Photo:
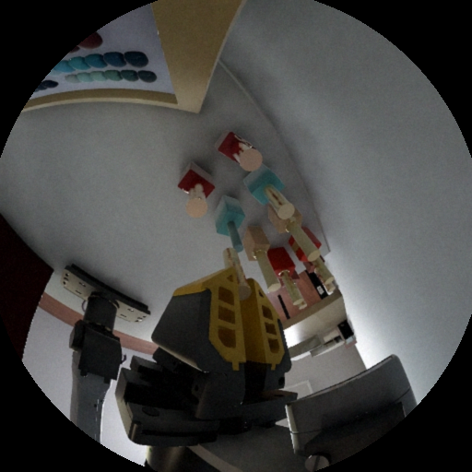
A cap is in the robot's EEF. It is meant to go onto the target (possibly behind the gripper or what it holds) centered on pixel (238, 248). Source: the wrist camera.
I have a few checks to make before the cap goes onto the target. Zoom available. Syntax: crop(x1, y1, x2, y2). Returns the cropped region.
crop(170, 210, 270, 310)
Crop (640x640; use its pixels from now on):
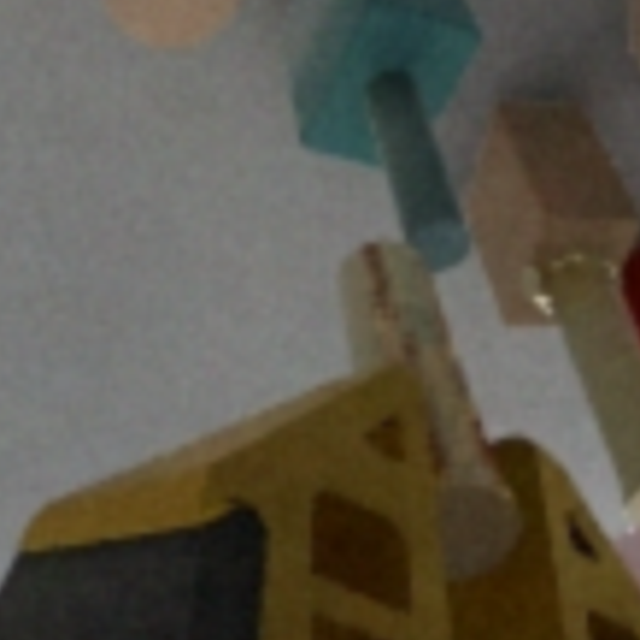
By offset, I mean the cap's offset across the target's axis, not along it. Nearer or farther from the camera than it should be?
nearer
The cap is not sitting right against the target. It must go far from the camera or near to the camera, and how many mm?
Far from the camera, by 2.6 mm.
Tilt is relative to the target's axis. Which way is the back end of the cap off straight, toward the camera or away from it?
Toward the camera, by 8°.
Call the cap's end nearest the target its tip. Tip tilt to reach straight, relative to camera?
8° toward the camera.
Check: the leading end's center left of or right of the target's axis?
Left
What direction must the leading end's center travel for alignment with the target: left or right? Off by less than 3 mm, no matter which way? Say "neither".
Right
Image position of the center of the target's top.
(440, 247)
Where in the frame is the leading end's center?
(382, 279)
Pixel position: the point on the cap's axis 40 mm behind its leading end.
(441, 502)
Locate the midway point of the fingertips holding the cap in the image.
(445, 408)
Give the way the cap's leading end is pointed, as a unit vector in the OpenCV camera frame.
[-0.18, -0.49, 0.85]
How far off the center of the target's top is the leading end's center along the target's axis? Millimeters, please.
5.6 mm
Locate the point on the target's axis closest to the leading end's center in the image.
(449, 275)
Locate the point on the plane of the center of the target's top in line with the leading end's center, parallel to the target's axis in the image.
(375, 251)
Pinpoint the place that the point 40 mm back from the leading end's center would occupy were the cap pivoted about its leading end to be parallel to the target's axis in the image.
(448, 534)
